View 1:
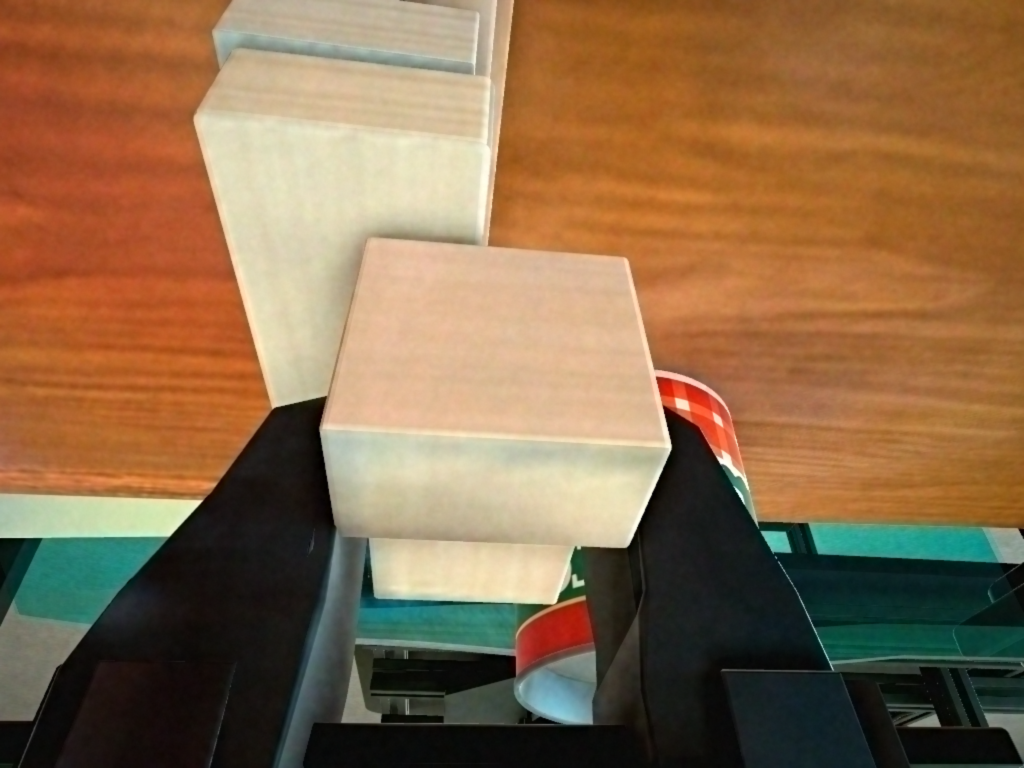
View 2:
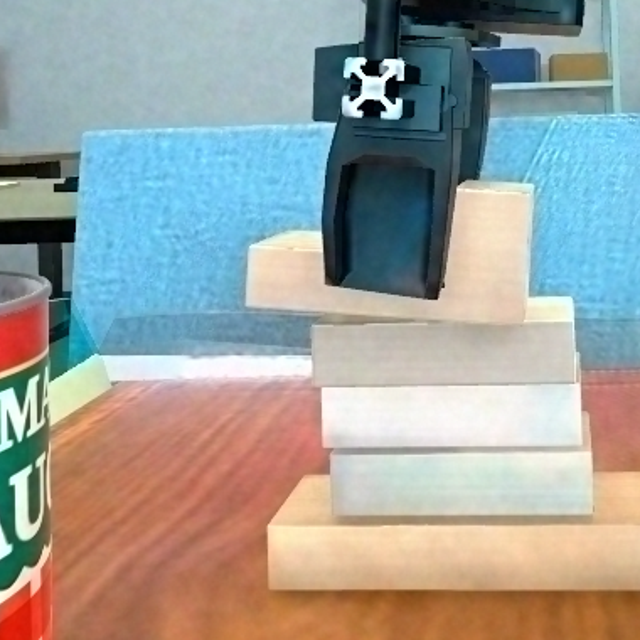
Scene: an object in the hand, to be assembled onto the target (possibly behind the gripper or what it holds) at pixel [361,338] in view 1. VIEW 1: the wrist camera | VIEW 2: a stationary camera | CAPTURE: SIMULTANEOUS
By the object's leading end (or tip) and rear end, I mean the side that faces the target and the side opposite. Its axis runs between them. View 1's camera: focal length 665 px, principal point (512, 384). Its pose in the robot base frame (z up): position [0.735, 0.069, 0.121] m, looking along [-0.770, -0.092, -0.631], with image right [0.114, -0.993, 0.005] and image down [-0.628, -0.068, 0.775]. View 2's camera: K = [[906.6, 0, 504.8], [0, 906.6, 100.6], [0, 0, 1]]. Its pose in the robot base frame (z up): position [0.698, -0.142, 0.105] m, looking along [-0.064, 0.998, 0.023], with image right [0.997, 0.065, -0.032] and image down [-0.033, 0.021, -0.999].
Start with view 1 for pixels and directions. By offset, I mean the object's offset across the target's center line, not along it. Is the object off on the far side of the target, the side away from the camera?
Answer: Yes

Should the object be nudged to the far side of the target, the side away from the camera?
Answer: No

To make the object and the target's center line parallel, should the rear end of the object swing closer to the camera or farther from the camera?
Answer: farther

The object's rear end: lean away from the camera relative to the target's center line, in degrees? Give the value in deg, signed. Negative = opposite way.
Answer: -5

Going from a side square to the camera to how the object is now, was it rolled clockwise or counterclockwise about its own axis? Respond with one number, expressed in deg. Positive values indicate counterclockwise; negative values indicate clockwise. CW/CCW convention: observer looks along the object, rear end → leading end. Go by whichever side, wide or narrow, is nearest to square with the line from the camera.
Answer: -3
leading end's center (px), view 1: (480, 419)
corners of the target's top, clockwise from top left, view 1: (182, 110), (496, 141), (462, 467), (280, 456)
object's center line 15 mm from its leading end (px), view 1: (478, 507)
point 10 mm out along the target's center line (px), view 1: (350, 397)
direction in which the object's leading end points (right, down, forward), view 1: [-0.02, -0.72, 0.70]
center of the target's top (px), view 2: (448, 308)
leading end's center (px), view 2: (394, 303)
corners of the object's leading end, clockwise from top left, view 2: (243, 308), (285, 283), (528, 299), (523, 327)
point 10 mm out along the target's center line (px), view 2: (447, 267)
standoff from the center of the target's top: 0.0048 m
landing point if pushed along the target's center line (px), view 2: (395, 324)
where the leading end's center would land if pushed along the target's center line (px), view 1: (481, 393)

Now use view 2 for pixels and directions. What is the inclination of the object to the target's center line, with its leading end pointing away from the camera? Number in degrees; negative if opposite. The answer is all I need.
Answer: 1

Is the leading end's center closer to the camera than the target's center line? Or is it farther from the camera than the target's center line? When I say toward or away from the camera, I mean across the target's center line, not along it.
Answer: closer

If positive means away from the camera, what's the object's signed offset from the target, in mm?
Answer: -15.1 mm
